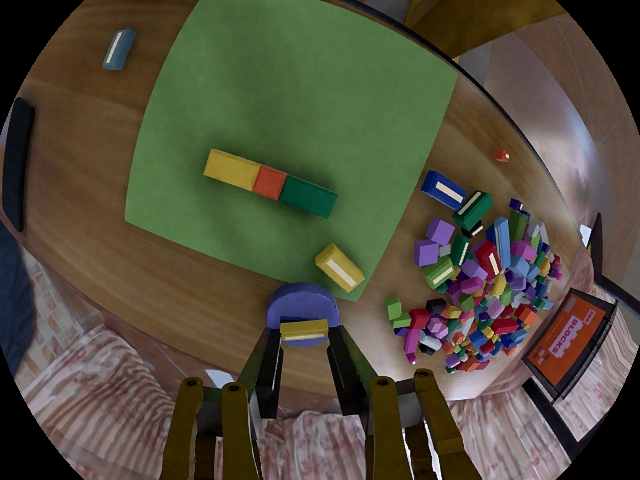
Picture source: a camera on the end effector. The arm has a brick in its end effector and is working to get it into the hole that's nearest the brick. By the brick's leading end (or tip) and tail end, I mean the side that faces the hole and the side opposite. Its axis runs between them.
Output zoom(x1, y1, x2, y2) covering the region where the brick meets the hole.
zoom(260, 280, 360, 380)
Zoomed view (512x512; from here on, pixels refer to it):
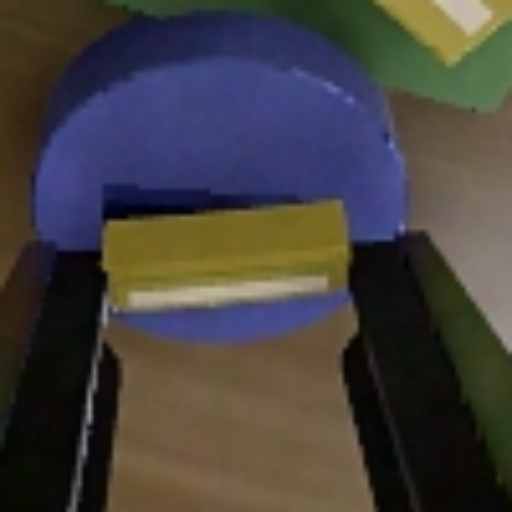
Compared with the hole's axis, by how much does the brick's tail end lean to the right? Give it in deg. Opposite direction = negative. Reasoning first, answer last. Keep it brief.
Leading end at (226, 233)
10 mm back along its center line: (228, 282)
If it were straight, that would be at (228, 283)
The difference has a component of 0.3 px to the left
At about 7.75 px/mm, that's 0.3 / 7.75 = 0.0 mm
Its tail end leans asin(0.0 / 10) = 0° that way
So: 0
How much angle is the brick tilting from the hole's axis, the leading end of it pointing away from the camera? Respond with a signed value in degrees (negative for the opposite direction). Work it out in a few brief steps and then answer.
Leading end at (226, 233)
10 mm back along its center line: (228, 282)
If it were straight, that would be at (228, 283)
The difference has a component of 1.1 px nearer to the camera
At about 5.45 px/mm, that's 1.1 / 5.45 = 0.2 mm
Its tail end leans asin(0.2 / 10) = 1° that way, so its leading end points further from the camera
So: +1
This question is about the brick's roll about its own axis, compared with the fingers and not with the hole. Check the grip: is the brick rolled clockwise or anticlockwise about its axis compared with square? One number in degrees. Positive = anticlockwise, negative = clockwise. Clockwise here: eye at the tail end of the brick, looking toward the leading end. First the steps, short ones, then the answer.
Across its leading end, its midline runs from (110, 242) to (343, 221)
Square in the fingers, that would run from (108, 234) to (343, 229)
So it's rolled about 5° anticlockwise
So: +5
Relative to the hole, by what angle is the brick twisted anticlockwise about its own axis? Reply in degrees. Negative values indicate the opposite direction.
+12
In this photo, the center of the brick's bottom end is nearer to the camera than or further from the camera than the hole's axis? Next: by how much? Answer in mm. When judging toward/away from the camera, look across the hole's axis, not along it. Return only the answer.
2.2 mm nearer
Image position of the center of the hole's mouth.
(219, 217)
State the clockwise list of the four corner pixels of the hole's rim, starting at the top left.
(103, 184), (340, 199), (331, 245), (101, 232)
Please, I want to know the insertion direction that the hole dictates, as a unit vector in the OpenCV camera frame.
[-0.09, -0.35, 0.93]
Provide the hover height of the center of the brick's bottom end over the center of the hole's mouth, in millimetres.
6.1
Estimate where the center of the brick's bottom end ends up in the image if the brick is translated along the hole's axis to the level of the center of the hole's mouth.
(225, 205)
